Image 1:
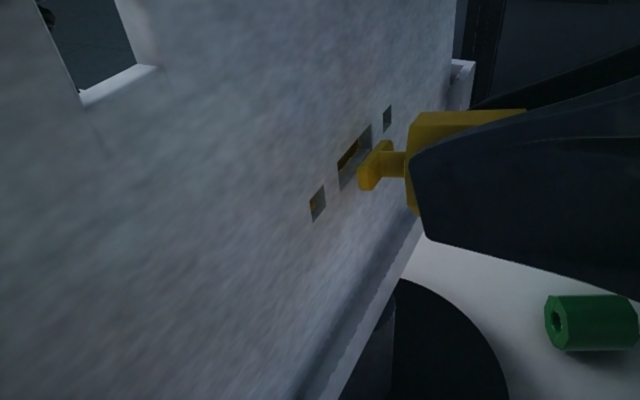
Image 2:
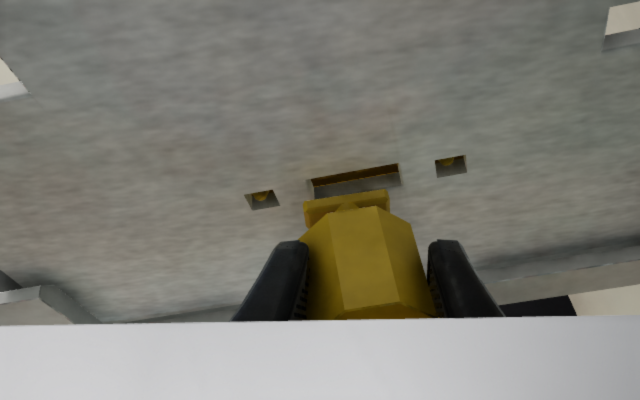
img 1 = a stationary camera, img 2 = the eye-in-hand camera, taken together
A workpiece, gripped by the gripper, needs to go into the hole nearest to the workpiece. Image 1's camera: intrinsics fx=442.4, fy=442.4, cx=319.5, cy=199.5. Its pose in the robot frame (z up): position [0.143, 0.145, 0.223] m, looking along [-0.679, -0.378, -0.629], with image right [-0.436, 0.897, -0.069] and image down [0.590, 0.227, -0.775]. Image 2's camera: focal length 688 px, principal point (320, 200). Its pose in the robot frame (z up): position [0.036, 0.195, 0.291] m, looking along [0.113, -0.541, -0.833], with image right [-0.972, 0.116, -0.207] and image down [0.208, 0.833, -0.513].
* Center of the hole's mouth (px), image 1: (356, 156)
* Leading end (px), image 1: (368, 164)
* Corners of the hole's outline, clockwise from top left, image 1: (371, 124), (372, 150), (341, 190), (338, 163)
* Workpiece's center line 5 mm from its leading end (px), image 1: (386, 164)
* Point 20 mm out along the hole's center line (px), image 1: (425, 169)
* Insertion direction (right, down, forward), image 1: [-0.87, -0.22, 0.43]
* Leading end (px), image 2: (345, 202)
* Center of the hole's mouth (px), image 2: (354, 183)
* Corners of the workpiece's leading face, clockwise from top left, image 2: (301, 198), (386, 185), (387, 205), (304, 218)
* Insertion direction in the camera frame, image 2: [-0.07, -0.82, 0.57]
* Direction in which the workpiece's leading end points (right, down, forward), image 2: [-0.12, -0.72, 0.69]
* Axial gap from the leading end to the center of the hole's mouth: 0.0049 m
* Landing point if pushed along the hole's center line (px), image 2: (343, 185)
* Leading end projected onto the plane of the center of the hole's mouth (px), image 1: (352, 160)
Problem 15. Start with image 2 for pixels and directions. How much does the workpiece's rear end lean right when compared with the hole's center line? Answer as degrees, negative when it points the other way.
4
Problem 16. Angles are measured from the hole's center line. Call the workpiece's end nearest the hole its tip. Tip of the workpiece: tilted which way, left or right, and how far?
4° to the left
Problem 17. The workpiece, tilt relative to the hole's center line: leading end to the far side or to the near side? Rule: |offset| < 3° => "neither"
Far side
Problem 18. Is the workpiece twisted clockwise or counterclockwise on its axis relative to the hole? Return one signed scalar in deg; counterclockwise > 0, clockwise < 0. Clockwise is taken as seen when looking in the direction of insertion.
-8
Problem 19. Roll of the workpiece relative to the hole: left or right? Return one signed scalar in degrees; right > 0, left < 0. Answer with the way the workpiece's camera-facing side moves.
8
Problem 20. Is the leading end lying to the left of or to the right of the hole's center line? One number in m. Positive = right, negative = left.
-0.0028
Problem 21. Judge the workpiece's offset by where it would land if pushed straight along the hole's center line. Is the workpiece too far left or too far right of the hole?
left
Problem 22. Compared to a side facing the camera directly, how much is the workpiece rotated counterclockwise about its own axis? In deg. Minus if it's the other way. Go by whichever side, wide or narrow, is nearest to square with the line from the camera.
-5
